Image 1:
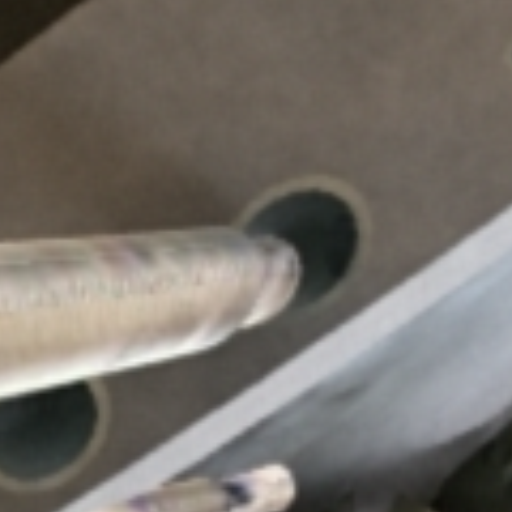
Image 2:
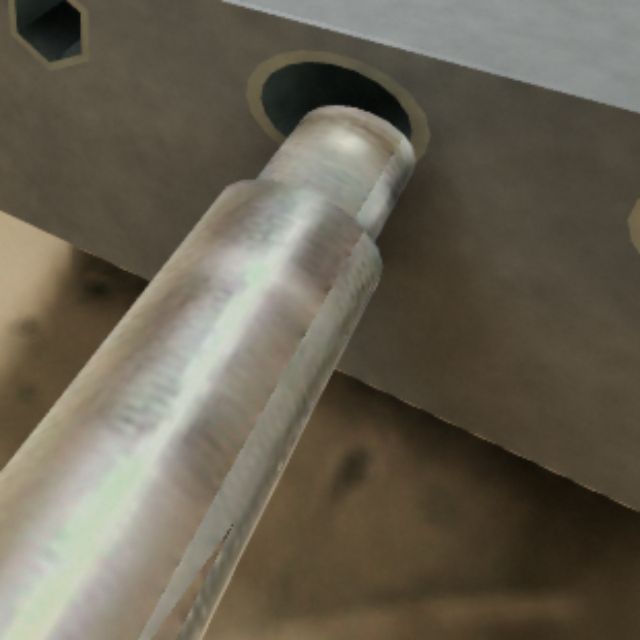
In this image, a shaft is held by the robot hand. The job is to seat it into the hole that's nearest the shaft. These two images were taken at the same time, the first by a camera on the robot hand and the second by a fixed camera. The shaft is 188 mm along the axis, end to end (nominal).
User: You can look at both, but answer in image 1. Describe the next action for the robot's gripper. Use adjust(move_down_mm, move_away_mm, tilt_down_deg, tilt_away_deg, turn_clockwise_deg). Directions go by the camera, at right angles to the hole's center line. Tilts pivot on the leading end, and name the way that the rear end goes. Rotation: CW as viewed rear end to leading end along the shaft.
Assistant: adjust(-2.6, -3.7, 0, -1, 0)
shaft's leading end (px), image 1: (253, 281)
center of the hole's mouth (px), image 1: (293, 251)
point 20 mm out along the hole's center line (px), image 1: (233, 261)
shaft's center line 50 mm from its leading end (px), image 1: (55, 314)
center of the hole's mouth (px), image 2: (332, 114)
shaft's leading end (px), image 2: (356, 143)
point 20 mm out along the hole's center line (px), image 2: (255, 215)
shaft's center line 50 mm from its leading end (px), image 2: (100, 534)
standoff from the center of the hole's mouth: 5 mm
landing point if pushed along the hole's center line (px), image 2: (373, 119)
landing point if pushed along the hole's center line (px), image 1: (268, 278)
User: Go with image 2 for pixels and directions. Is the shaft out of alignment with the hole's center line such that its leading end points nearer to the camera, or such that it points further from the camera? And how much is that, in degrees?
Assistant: 0°
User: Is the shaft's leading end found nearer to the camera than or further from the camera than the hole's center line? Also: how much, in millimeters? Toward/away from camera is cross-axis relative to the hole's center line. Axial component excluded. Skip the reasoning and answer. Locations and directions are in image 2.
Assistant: nearer, 2 mm
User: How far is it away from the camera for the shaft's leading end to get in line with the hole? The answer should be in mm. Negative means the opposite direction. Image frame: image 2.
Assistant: +2
